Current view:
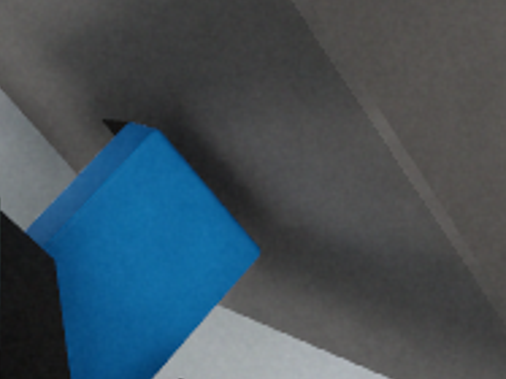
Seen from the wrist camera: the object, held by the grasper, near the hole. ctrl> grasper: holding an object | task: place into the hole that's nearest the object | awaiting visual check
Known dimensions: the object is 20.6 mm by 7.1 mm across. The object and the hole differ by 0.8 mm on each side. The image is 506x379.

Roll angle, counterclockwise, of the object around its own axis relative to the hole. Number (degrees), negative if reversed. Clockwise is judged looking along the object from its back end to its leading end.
+2
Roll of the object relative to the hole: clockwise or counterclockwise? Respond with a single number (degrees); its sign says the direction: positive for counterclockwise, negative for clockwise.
+2
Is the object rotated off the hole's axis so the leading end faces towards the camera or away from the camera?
Towards
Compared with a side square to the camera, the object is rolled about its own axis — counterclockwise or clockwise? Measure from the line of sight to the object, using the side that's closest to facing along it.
Clockwise
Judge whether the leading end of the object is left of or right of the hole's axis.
Right
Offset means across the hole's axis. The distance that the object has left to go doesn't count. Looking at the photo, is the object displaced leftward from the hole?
No
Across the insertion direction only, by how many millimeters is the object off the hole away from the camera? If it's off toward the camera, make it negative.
-15 mm
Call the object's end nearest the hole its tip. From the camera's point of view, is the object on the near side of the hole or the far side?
The near side.
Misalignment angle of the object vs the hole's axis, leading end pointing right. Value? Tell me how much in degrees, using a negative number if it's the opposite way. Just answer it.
+4
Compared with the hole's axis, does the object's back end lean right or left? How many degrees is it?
4° left
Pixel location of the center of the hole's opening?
(164, 177)
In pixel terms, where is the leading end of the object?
(197, 185)
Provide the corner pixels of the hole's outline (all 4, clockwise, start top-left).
(100, 119), (135, 121), (228, 235), (188, 223)
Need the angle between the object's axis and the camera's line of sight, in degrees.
76
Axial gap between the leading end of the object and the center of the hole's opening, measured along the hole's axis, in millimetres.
4 mm
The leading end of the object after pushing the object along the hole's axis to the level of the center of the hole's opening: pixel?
(214, 163)
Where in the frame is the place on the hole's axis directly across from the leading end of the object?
(149, 196)
